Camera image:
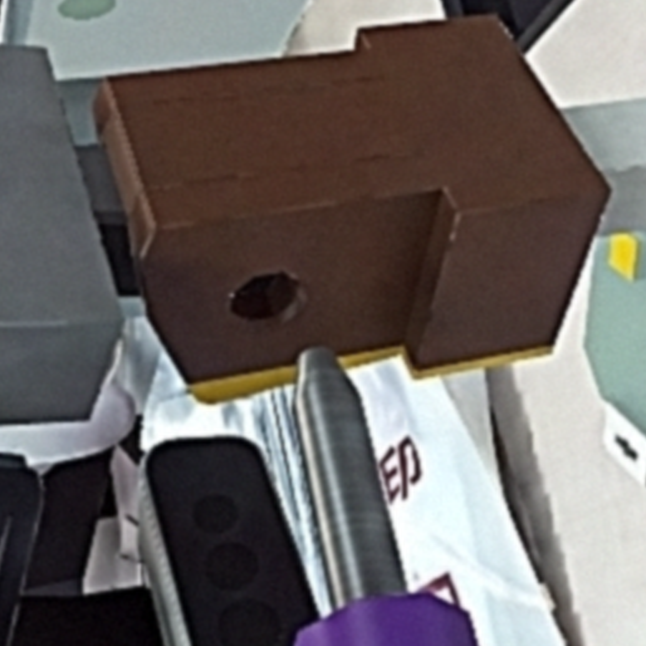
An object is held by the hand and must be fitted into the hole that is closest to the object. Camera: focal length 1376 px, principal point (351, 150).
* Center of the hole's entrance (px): (266, 301)
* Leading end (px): (315, 356)
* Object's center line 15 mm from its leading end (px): (344, 485)
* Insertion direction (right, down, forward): [-0.33, -0.66, 0.67]
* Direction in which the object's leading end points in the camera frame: [-0.20, -0.70, 0.69]
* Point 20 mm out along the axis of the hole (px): (325, 452)
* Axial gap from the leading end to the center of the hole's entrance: 11.1 mm
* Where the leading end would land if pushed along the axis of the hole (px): (282, 275)
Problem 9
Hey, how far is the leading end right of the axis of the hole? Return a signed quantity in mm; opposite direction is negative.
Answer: +2.6
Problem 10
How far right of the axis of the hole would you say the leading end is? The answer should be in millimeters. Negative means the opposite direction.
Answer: +2.6
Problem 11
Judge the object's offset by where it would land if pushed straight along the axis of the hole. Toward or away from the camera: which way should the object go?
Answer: Away from the camera
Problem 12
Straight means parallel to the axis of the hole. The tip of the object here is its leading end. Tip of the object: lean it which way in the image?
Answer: Left
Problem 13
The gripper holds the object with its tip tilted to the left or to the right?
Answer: The tip is tilted to the right.
